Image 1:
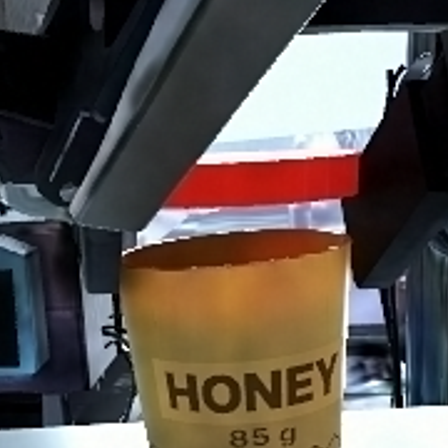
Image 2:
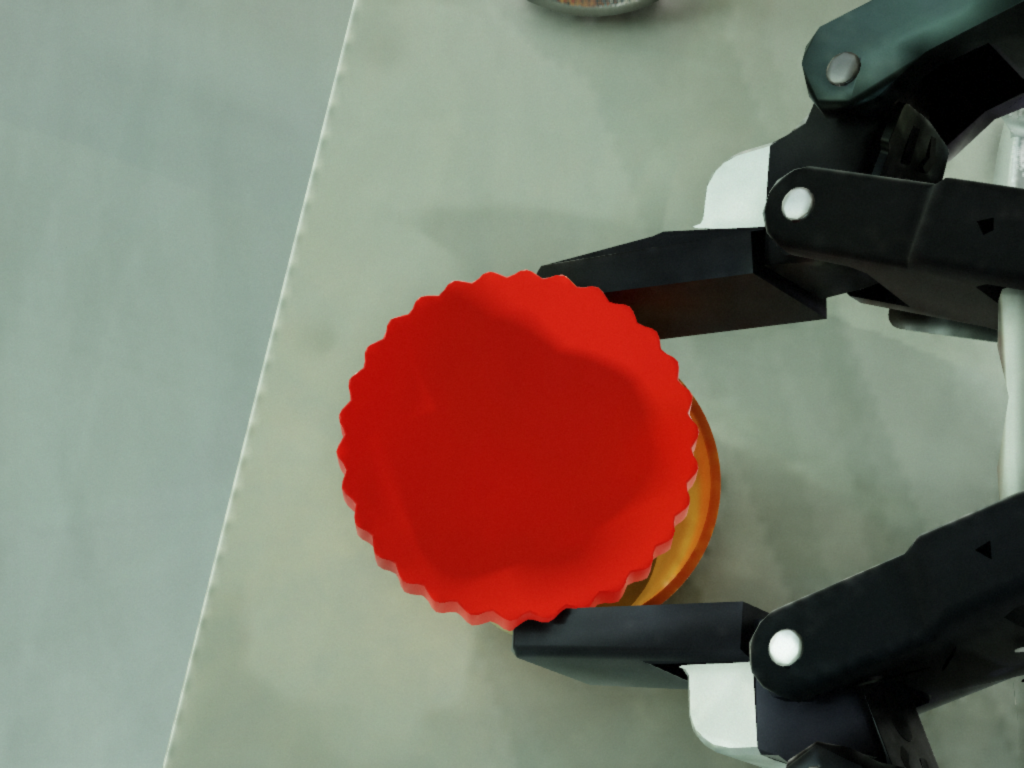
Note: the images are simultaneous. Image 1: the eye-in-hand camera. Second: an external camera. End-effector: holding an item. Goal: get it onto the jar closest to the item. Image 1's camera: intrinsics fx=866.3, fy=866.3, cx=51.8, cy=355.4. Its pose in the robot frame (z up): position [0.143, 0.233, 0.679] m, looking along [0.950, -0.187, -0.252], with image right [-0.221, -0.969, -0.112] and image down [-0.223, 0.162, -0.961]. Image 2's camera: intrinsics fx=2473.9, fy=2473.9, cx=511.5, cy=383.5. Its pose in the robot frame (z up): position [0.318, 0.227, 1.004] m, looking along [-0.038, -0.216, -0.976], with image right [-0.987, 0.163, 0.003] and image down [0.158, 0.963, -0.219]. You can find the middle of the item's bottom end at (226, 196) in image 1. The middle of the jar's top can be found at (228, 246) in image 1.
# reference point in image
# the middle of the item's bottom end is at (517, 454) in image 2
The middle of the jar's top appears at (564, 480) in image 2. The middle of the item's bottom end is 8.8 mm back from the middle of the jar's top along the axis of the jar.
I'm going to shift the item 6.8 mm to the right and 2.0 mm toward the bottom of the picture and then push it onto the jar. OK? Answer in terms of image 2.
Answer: Not yet. Tilt the item's top 3 deg toward the bottom of the picture, pivoting on its bottom. Then make that move, and slide it straight on.
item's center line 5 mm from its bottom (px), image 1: (226, 170)
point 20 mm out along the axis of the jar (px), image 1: (222, 140)
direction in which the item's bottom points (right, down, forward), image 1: [0.05, 0.97, 0.25]
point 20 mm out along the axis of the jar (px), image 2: (568, 453)
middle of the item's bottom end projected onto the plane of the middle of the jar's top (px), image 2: (517, 466)
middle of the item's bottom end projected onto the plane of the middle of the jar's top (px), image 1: (229, 240)
